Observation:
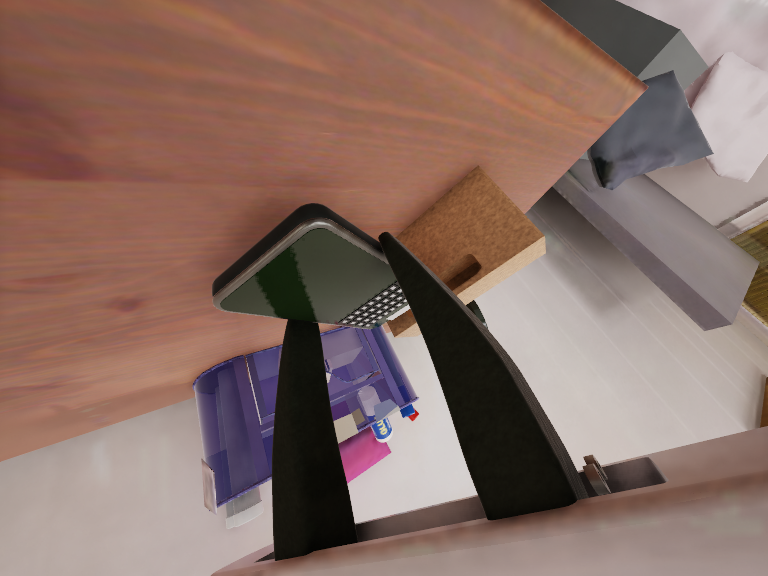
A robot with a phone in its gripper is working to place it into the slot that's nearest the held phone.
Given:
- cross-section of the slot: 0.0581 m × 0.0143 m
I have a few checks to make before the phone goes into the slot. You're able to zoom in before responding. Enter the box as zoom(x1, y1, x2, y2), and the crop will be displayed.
zoom(170, 120, 560, 510)
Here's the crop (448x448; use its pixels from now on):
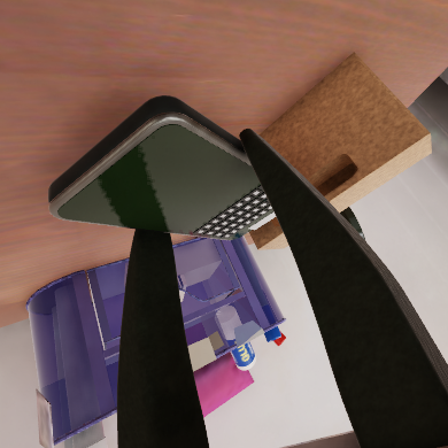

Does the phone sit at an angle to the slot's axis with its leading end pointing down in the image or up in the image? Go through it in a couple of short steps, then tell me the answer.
Leading end at x=267, y=212
50 mm back along its center line: x=209, y=194
If it were straight, that would be at x=213, y=203
The difference has a component of 7.7 px up in the image
At about 2.23 px/mm, that's 7.7 / 2.23 = 3.5 mm
Its back end leans asin(3.5 / 50) = 4° that way, so its leading end points down in the image
=> down

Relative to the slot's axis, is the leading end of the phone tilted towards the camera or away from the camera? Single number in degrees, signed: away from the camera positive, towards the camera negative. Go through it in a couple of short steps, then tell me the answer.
If it were straight, the phone would be seen about 29° from end-on
It's seen about 33° from end-on
Its back end leans 33 - 29 = 4° away from the camera, so its leading end points towards the camera
=> -4

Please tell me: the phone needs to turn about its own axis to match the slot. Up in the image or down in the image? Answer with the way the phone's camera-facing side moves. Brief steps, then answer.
Across its leading end, its midline runs from x=237, y=231 to x=300, y=190
Matched to the slot, that would run from x=238, y=233 to x=299, y=188
So it's rolled about 3° down in the image
=> up

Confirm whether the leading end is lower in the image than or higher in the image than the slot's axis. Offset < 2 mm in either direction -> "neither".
lower

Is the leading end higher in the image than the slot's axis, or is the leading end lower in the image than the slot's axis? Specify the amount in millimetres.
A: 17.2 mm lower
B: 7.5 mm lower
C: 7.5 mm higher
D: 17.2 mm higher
A

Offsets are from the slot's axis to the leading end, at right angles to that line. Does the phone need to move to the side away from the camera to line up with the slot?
No

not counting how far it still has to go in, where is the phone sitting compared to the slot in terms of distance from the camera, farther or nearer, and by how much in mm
farther, 18.4 mm

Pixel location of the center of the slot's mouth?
x=309, y=192

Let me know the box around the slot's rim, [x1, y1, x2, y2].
[267, 155, 356, 225]

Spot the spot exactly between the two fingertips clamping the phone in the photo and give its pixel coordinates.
x=200, y=183

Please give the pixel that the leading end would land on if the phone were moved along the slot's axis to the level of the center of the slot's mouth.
x=274, y=213

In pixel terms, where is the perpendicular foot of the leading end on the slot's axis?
x=303, y=189
